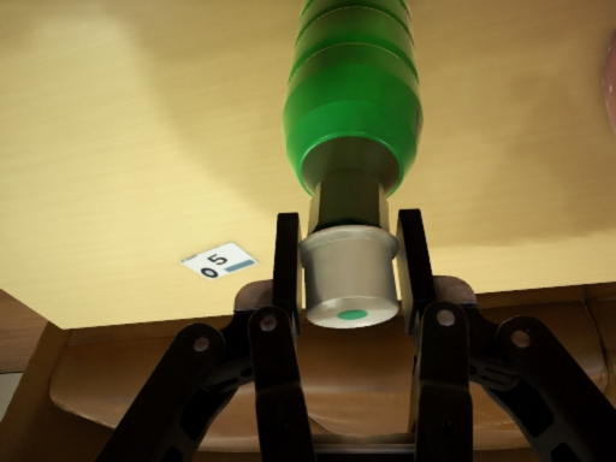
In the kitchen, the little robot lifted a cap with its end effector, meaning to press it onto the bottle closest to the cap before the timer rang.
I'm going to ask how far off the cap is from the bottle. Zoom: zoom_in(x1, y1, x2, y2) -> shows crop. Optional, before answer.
zoom_in(270, 180, 430, 340)
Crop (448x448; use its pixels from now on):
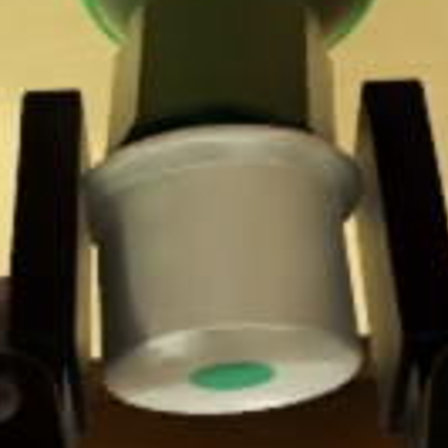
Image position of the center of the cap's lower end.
(215, 193)
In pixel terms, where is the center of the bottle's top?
(219, 174)
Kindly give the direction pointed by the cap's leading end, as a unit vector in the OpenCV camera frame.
[-0.05, -0.88, 0.48]
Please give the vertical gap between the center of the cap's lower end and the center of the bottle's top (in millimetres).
4.6 mm
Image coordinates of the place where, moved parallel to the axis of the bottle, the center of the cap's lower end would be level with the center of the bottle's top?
(216, 164)
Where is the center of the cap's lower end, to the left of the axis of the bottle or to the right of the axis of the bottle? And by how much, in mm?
left, 0.4 mm
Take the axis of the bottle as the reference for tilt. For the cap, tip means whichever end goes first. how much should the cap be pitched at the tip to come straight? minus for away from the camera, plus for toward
-10°
